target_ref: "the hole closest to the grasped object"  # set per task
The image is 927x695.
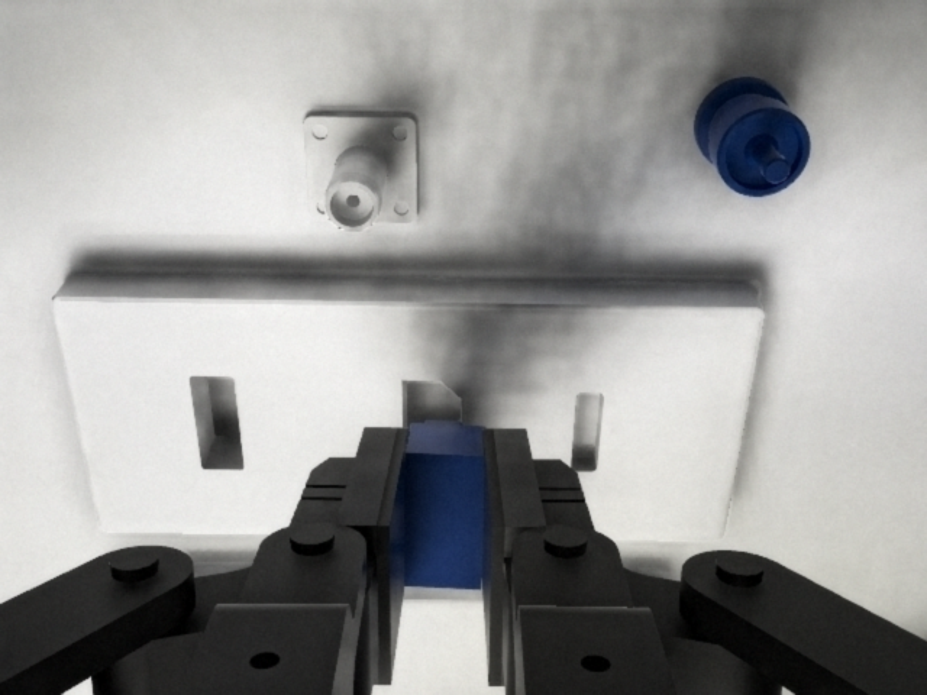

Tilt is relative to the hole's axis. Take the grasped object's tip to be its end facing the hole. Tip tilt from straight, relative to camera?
19° away from the camera.
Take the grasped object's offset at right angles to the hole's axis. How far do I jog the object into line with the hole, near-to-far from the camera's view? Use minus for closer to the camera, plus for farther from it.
-5.2 mm
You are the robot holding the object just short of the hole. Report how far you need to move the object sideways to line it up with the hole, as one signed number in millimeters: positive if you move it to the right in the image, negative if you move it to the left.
-2.8 mm
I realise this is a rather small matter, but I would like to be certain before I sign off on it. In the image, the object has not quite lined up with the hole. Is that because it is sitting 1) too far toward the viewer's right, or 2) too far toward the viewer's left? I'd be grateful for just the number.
1
